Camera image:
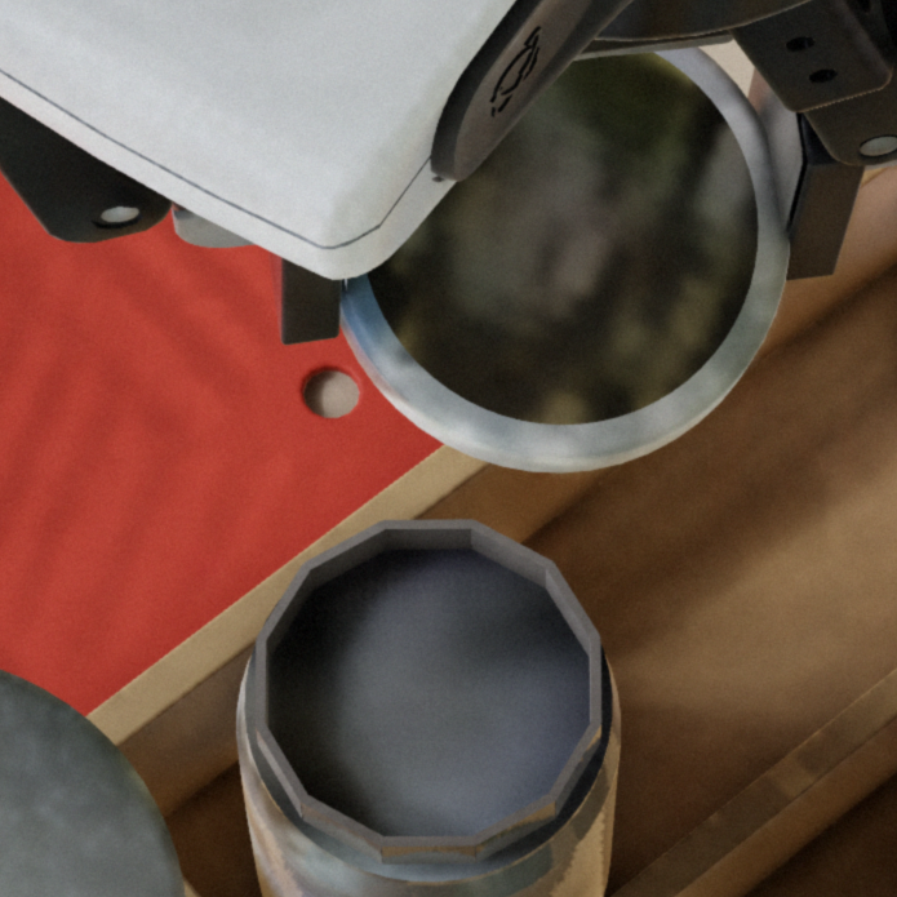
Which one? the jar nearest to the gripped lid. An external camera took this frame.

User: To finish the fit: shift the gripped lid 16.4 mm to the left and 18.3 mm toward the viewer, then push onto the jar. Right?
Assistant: No. Tilt the gripped lid's tail end 3 degrees to the left and 14 degrees away from the viewer, pivoting on its leading end. Then make that move, and slide it straight on.

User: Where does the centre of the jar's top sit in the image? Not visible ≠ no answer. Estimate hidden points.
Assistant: (427, 680)

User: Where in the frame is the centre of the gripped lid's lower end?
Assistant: (552, 243)

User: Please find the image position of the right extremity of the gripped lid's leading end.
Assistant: (783, 243)

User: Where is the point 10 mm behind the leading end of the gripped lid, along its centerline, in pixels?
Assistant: (557, 227)

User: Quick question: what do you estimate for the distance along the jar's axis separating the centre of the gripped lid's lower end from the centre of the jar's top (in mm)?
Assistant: 102.8 mm

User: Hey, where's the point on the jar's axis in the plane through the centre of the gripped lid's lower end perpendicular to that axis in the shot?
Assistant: (413, 387)

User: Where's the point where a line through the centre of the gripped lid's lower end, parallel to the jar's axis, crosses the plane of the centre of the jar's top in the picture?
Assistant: (545, 555)
